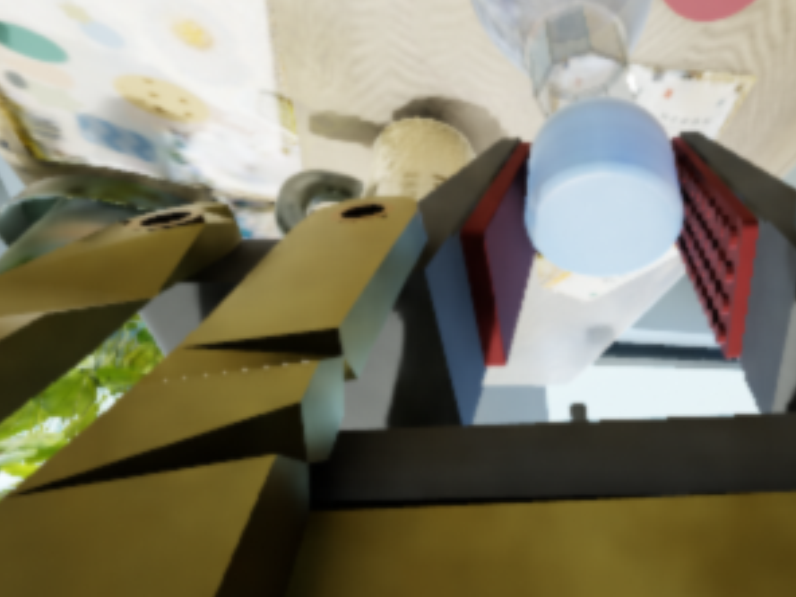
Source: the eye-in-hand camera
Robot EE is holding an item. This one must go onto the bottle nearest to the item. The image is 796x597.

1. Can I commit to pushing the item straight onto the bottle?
Not yet. Tilt the item's back end 5° to the right and 9° away from the viewer, pivoting on its leading end. Then slide it straight on.
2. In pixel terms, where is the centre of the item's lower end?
(601, 160)
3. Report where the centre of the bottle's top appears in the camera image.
(586, 97)
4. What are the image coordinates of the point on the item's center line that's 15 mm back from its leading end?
(603, 205)
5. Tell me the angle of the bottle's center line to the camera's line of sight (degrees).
37°
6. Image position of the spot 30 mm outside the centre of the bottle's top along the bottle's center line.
(604, 184)
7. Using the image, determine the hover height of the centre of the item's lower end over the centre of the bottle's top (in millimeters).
23 mm
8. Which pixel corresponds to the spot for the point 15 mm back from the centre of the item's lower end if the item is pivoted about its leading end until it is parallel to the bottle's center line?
(611, 211)
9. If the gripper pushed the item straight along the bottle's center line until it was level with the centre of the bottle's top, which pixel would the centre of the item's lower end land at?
(588, 98)
